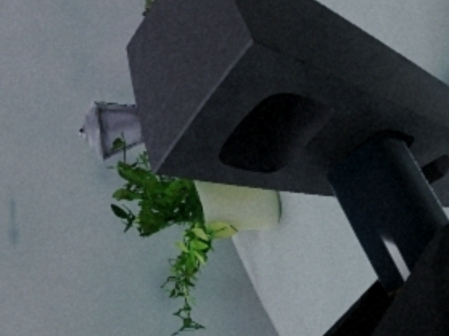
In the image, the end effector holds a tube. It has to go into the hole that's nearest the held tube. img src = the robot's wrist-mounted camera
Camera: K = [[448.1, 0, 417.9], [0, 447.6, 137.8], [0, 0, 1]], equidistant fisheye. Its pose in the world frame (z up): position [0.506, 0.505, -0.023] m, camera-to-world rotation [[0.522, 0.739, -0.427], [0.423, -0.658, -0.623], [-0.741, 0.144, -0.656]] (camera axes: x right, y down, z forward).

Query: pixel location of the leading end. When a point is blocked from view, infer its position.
(363, 159)

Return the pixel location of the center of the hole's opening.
(371, 159)

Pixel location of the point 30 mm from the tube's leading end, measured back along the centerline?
(416, 254)

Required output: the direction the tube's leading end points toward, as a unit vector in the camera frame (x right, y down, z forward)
[-0.48, -0.81, 0.33]

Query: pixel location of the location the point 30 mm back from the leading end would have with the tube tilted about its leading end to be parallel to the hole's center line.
(420, 248)

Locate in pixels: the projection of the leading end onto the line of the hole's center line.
(376, 167)

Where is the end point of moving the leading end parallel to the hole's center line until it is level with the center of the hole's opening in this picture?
(358, 150)

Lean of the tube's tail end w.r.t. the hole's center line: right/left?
Left

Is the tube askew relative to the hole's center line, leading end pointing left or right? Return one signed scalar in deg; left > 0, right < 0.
-3.3

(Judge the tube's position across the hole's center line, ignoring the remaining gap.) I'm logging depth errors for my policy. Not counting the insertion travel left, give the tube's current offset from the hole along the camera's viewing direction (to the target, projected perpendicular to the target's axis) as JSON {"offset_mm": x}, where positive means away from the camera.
{"offset_mm": -9.1}

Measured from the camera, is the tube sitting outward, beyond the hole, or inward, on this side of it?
Inward

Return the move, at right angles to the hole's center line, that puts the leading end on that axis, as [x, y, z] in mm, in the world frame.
[0.0, -5.9, -7.2]

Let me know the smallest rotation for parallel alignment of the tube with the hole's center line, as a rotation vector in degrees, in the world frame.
[0, -2, 7]

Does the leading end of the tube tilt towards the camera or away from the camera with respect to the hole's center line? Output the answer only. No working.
Towards

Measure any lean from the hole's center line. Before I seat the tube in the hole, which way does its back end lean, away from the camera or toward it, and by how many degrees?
Away from the camera, by 6.7 degrees.

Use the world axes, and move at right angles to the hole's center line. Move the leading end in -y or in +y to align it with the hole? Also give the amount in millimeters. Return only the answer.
-y, 5.9 mm

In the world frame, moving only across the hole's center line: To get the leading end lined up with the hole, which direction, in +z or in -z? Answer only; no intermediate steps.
-z
